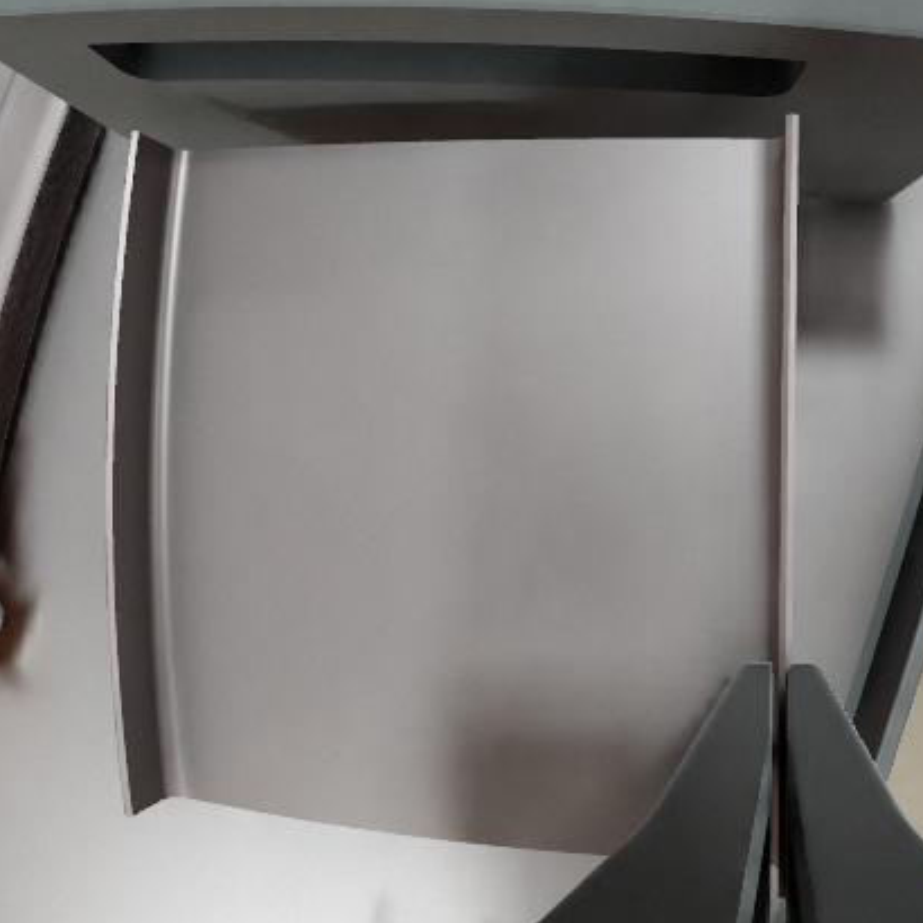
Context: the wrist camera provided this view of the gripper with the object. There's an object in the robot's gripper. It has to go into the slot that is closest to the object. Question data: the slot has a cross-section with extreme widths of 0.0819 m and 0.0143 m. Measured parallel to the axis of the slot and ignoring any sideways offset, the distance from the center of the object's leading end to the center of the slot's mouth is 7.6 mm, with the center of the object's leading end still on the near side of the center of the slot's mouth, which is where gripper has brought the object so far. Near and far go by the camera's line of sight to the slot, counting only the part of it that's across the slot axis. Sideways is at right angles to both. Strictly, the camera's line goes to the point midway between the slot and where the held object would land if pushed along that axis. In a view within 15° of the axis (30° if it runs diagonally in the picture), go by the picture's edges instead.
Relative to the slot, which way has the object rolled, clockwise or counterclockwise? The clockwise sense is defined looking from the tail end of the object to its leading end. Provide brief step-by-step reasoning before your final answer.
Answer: Across its leading end, its midline runs from (152, 143) to (797, 128)
Matched to the slot, that would run from (125, 128) to (791, 146)
So it's rolled about 10° counterclockwise
Answer: Counterclockwise

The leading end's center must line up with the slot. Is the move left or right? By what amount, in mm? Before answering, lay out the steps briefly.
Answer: Leading end at (442, 130), slot at (435, 63)
Gap along the axis ≈ 7.6 mm
Pushed straight in, it lands at (448, 65)
Its miss has a component of 13.6 px right
Scale that way ≈ 8.76 px/mm
Offset = 13.6 / 8.76 = 1.6 mm
Answer: Left, 1.6 mm

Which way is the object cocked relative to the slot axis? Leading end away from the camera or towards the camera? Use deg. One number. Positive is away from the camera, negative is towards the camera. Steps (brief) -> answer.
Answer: Leading end at (442, 130)
50 mm back along its center line: (424, 590)
If it were straight, that would be at (425, 589)
The difference has a component of 1.7 px towards the camera
At about 1.65 px/mm, that's 1.7 / 1.65 = 1.0 mm
Its tail end leans asin(1.0 / 50) = 1° that way, so its leading end points away from the camera
Answer: 1

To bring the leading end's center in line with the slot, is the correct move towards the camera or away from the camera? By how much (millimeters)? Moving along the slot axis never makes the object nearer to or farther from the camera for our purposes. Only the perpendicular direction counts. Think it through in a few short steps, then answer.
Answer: Leading end at (442, 130), slot at (435, 63)
Gap along the axis ≈ 7.6 mm
Pushed straight in, it lands at (448, 65)
Its miss has a component of 0.9 px away from the camera
Scale that way ≈ 2.74 px/mm
Offset = 0.9 / 2.74 = 0.3 mm
Answer: Towards, 0.3 mm
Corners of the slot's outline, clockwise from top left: (85, 44), (808, 61), (785, 98), (134, 81)
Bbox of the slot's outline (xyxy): [85, 44, 808, 98]
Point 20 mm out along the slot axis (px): (420, 239)
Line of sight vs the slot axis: 72°
